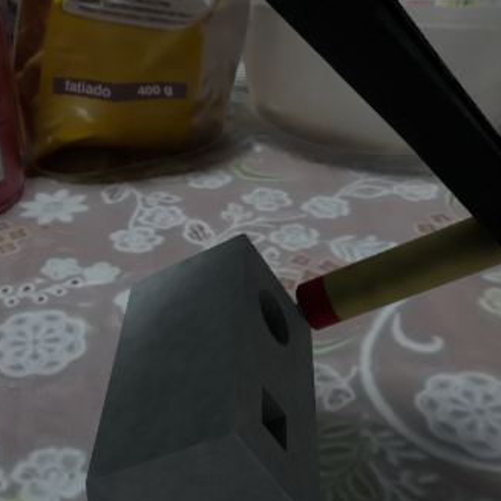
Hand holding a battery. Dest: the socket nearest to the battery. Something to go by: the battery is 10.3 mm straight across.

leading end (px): [300, 310]
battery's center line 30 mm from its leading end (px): [440, 257]
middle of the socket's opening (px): [274, 317]
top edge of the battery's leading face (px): [291, 289]
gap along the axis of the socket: 5 mm
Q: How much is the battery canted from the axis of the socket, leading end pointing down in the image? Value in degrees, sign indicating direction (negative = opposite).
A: -0.9
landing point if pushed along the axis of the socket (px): [280, 318]
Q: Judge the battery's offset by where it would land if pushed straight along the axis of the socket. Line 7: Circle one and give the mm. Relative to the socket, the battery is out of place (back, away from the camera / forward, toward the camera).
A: Back, away from the camera, 3 mm
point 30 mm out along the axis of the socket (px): [411, 262]
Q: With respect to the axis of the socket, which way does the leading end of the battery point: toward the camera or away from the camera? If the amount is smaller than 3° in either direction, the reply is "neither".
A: neither
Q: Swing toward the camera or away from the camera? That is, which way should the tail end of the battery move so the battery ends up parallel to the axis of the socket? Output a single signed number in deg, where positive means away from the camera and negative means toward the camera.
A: -1.4
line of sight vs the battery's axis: 74.4°
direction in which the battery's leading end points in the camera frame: [-0.83, 0.39, 0.40]
